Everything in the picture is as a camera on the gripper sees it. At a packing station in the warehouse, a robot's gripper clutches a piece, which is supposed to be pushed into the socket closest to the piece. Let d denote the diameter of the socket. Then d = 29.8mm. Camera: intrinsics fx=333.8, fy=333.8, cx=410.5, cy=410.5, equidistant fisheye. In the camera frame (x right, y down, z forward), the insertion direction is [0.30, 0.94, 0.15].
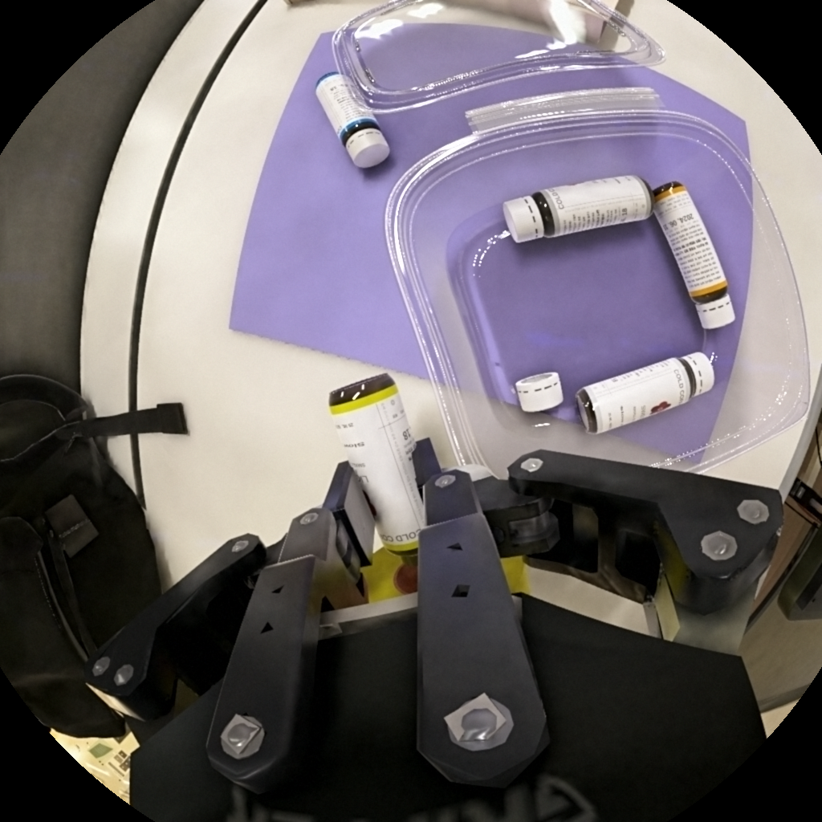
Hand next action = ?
It's lined up and straight, so slide it straight in.

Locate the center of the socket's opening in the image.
[431, 570]

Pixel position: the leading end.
[419, 553]

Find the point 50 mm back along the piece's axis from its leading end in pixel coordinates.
[377, 438]

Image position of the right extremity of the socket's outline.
[465, 557]

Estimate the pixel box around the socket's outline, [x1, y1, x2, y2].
[396, 548, 466, 594]

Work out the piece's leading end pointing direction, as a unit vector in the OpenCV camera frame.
[0.30, 0.94, 0.18]

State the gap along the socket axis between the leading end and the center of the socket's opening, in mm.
10.0 mm

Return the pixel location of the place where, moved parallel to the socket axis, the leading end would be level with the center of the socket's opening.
[426, 572]

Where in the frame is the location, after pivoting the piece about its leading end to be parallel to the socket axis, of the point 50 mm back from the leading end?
[378, 436]
